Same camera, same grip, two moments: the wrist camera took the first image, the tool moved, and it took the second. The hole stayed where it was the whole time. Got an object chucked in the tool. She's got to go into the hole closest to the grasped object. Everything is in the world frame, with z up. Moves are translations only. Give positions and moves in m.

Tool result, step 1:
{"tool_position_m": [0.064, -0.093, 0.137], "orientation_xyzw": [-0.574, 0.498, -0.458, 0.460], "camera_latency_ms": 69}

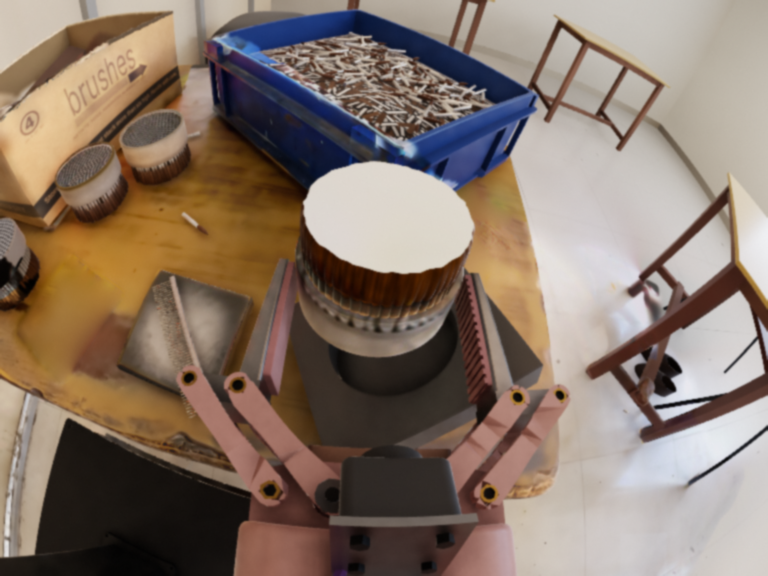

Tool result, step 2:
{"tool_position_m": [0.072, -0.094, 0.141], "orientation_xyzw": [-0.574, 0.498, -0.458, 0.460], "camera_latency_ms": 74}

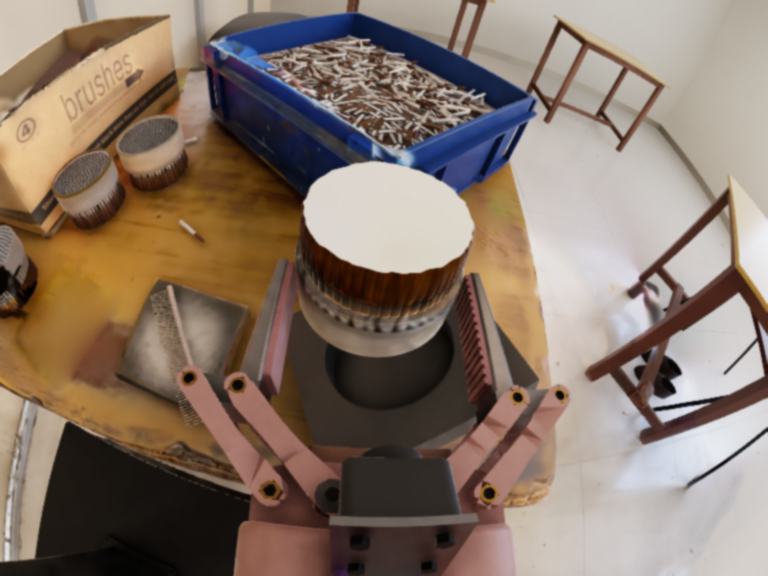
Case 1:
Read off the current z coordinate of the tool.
0.141 m
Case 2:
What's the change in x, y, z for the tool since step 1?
[0.008, -0.001, 0.004]
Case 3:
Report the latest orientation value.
[-0.574, 0.498, -0.458, 0.460]
